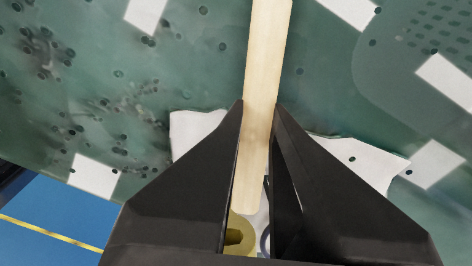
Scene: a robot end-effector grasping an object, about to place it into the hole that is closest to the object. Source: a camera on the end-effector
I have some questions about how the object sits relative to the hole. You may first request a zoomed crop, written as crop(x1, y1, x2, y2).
crop(160, 86, 340, 266)
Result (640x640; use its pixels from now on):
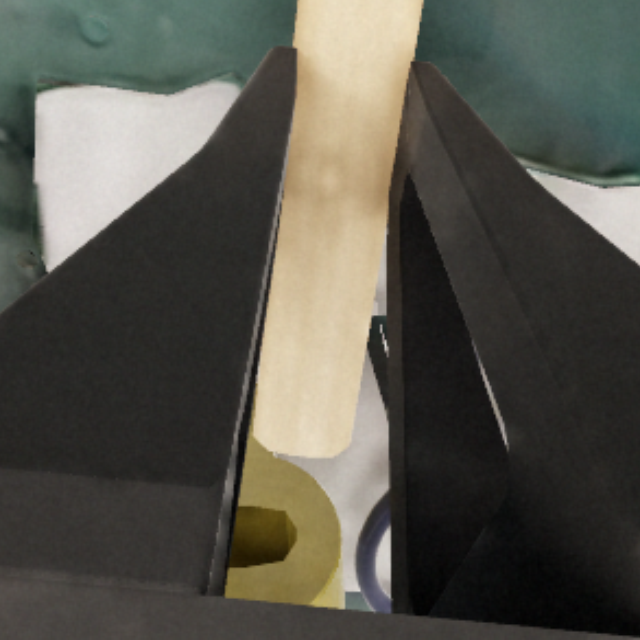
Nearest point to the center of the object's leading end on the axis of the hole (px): [221, 437]
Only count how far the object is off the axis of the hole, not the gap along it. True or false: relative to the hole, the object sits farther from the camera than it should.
False
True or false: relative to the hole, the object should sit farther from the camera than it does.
True
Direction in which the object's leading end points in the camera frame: [-0.10, 0.92, 0.38]
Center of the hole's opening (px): [236, 535]
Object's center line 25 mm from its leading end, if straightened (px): [290, 320]
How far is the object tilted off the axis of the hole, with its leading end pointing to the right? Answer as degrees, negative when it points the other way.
-10.4
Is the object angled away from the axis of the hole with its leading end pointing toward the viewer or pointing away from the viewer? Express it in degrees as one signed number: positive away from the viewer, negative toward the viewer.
-8.7
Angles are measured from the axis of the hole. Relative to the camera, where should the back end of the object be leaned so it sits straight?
Toward the camera
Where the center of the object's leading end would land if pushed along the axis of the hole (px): [308, 544]
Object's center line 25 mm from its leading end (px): [319, 303]
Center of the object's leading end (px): [300, 445]
